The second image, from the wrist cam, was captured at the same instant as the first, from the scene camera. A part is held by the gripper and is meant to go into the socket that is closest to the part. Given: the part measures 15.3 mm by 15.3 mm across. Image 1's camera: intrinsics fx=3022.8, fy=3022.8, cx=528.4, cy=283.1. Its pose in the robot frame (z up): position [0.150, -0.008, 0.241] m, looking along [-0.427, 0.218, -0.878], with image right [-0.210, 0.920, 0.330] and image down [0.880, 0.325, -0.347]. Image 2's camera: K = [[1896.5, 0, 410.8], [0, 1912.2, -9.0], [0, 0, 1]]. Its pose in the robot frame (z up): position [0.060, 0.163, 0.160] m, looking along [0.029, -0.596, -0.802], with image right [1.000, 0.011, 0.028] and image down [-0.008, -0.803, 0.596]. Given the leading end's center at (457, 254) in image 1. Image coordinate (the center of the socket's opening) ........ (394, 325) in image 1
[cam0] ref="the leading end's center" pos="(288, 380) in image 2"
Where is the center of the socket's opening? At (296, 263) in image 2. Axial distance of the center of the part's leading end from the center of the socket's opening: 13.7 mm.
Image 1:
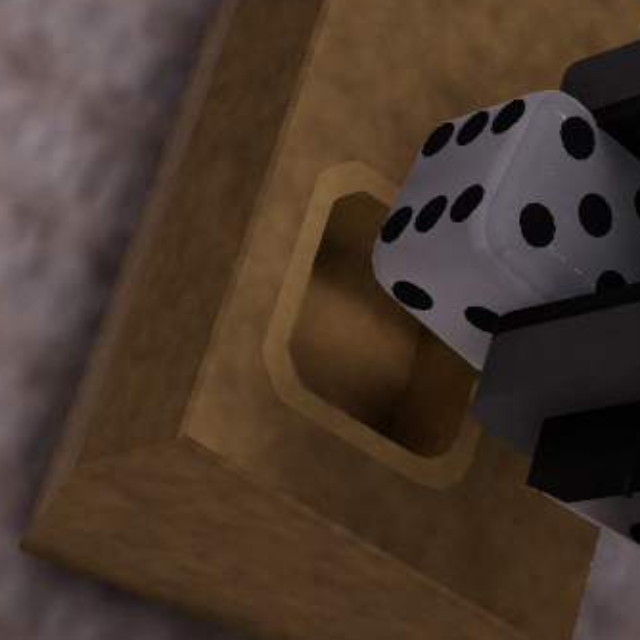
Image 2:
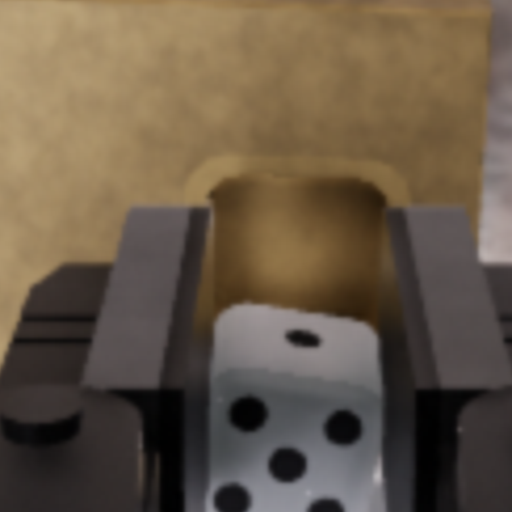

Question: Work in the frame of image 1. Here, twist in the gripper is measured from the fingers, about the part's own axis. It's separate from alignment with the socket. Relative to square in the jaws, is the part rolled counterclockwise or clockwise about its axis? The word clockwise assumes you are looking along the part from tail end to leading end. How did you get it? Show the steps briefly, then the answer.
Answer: Across its leading end, its midline runs from (388, 194) to (523, 313)
Square in the fingers, that would run from (382, 208) to (528, 299)
So it's rolled about 10° clockwise
Final answer: clockwise
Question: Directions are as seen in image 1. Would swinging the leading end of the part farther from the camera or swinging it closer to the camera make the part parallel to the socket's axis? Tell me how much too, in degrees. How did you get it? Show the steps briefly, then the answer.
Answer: If it were straight, the part would be seen about 42° from end-on
It's seen about 41° from end-on
Its tail end leans 42 - 41 = 1° closer to the camera, so its leading end points farther from the camera
Final answer: closer, 1°
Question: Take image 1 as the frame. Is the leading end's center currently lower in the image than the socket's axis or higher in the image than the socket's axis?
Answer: higher
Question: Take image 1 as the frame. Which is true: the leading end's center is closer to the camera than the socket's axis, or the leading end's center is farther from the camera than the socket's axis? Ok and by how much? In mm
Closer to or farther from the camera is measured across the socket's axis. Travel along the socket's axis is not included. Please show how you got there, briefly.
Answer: Image 1: leading end at (457, 254), socket at (394, 325)
Image 2: leading end at (288, 380), socket at (296, 263)
Let g be the gap along the axis, d the offset away from image 1's camera, and s the offset downward in image 1
s ≈ -3.8 mm
In image 1 it looks 5.9 mm out along the axis: 0.65 g + 0.76 d + 0.01 s = 5.9
In image 2 it looks 10.2 mm out along the axis: 0.37 g - 0.67 d - 0.64 s = 10.2
Solving: g = 13.8 mm, d = -4.0 mm
Final answer: closer, 4.0 mm
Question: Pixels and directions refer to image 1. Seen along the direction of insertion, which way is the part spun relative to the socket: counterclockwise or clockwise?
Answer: It's spun clockwise.
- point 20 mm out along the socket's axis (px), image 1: (567, 275)
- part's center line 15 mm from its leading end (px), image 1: (592, 215)
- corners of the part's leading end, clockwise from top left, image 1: (426, 117), (558, 236), (487, 391), (348, 273)
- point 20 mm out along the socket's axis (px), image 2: (289, 353)
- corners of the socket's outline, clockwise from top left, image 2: (206, 173), (391, 179), (383, 352), (202, 346)
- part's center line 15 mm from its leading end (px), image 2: (287, 463)
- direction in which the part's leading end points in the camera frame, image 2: [-0.06, -0.25, 0.97]
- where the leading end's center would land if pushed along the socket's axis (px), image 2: (292, 318)
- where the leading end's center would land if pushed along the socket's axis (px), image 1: (342, 290)
